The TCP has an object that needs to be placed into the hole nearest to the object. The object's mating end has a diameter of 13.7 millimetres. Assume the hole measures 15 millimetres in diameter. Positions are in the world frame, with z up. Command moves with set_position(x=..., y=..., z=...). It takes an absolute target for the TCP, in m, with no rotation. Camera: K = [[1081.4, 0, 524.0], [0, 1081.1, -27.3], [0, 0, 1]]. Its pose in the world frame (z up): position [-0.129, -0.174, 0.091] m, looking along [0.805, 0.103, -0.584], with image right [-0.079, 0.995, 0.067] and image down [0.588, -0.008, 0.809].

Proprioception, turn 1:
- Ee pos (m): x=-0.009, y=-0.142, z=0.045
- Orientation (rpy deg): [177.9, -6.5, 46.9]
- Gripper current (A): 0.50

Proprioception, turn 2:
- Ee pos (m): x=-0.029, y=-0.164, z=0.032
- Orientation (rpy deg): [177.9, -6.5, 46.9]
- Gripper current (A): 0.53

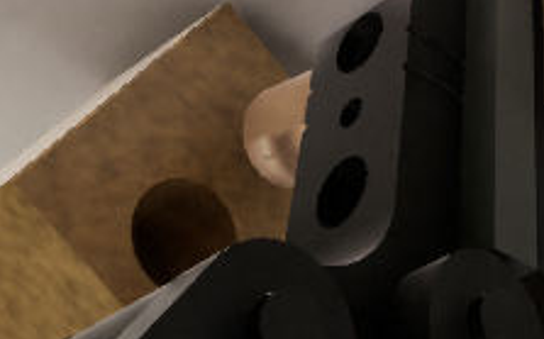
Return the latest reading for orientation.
[177.9, -6.5, 46.9]
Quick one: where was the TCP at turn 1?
x=-0.009, y=-0.142, z=0.045
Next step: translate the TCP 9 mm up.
set_position(x=-0.029, y=-0.164, z=0.041)
